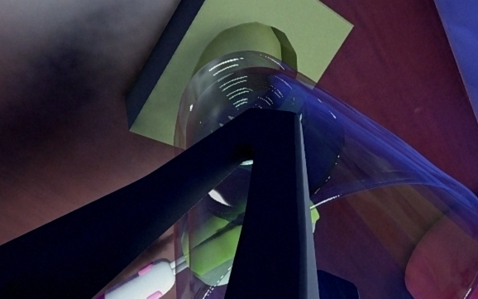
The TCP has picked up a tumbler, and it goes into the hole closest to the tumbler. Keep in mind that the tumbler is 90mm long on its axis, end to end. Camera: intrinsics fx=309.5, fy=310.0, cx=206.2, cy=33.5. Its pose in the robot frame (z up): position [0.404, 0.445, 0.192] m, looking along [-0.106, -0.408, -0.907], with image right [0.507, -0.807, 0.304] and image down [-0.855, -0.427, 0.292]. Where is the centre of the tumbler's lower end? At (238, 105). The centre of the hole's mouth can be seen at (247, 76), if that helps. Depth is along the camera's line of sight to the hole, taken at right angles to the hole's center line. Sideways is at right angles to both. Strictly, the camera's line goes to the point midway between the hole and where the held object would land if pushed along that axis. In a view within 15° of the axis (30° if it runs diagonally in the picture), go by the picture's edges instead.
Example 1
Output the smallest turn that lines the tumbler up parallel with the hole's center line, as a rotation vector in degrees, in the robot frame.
[4, 5, 0]
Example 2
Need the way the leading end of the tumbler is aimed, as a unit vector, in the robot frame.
[0.09, -0.07, -0.99]
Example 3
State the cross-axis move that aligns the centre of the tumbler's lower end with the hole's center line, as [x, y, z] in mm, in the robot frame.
[9.9, -13.5, 0.0]
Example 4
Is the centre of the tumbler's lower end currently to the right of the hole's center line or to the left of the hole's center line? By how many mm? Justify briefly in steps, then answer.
Leading end at (238, 105), hole at (247, 76)
Gap along the axis ≈ 26.6 mm
Pushed straight in, it lands at (220, 82)
Its miss has a component of 23.3 px to the left
Scale that way ≈ 1.69 px/mm
Offset = 23.3 / 1.69 = 13.8 mm
Answer: 13.8 mm left
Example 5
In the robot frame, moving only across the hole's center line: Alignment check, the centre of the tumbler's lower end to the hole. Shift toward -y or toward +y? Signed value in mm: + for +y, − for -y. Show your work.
Move to the right ≈ 13.8 mm, along [0.95, -0.33, 0.00]
Move away from the viewer ≈ 9.6 mm, along [-0.33, -0.95, 0.00]
y: 13.8 × -0.33 + 9.6 × -0.95 = -13.7 mm
Answer: -13.7
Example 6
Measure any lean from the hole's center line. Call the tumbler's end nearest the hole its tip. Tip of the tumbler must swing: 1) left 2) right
1
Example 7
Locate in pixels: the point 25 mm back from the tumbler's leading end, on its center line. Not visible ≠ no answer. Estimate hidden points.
(256, 136)
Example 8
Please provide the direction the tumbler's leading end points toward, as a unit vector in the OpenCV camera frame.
[-0.20, -0.34, 0.92]
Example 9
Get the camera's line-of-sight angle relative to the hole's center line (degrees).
36
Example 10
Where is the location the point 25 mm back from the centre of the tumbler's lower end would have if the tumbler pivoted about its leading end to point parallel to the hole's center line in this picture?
(261, 134)
